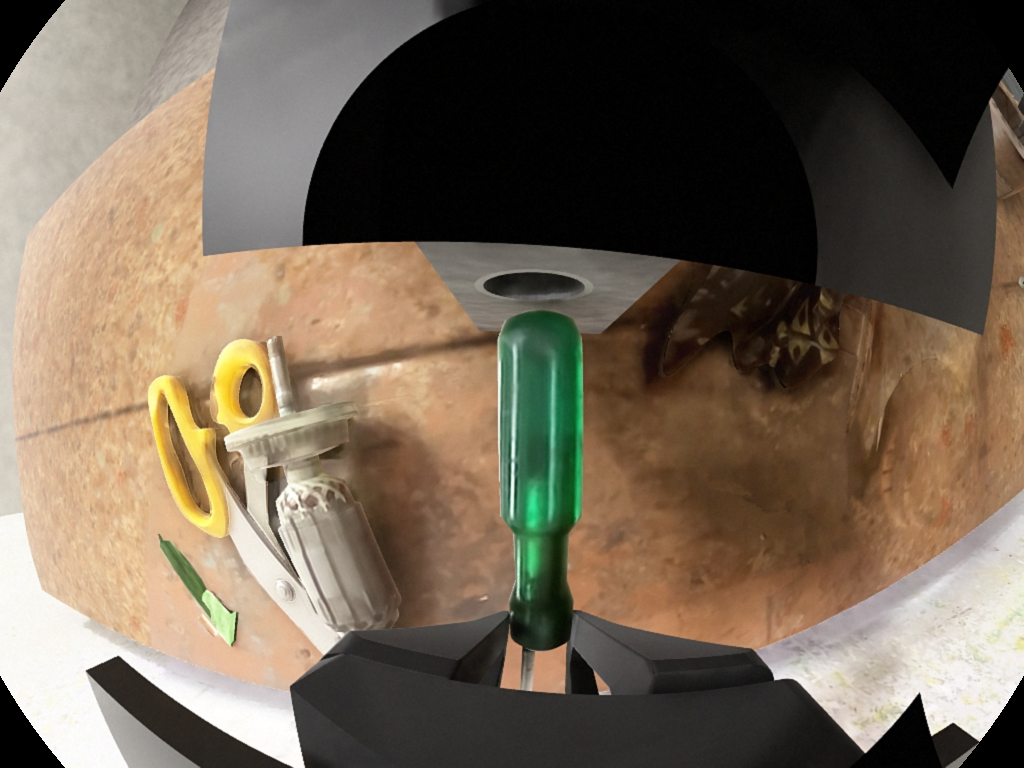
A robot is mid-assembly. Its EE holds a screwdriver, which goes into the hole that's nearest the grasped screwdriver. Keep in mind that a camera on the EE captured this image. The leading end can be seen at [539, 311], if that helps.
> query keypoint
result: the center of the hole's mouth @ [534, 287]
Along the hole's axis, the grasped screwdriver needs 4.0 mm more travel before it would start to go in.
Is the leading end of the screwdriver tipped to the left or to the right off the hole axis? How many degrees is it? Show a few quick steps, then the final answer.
Leading end at [539, 311]
50 mm back along its center line: [540, 490]
If it were straight, that would be at [535, 489]
The difference has a component of 5.3 px to the right
At about 3.57 px/mm, that's 5.3 / 3.57 = 1.5 mm
Its back end leans asin(1.5 / 50) = 2° that way, so its leading end points to the left
Answer: left, 2°

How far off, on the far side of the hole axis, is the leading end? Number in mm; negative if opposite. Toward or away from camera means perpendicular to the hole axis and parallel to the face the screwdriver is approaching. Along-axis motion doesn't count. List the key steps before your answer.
Leading end at [539, 311], hole at [534, 287]
Gap along the axis ≈ 4.0 mm
Pushed straight in, it lands at [539, 298]
Its miss has a component of 10.5 px further from the camera
Scale that way ≈ 0.94 px/mm
Offset = 10.5 / 0.94 = 11.2 mm
Answer: 11.2

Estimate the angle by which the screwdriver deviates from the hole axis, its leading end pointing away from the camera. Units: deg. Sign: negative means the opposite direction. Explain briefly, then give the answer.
If it were straight, the screwdriver would be seen about 78° from end-on
It's seen about 76° from end-on
Its back end leans 78 - 76 = 2° nearer to the camera, so its leading end points further from the camera
Answer: 2
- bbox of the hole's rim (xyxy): [482, 272, 584, 299]
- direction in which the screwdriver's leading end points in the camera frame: [0.00, -1.00, 0.06]
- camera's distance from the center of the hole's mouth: 10.6 cm
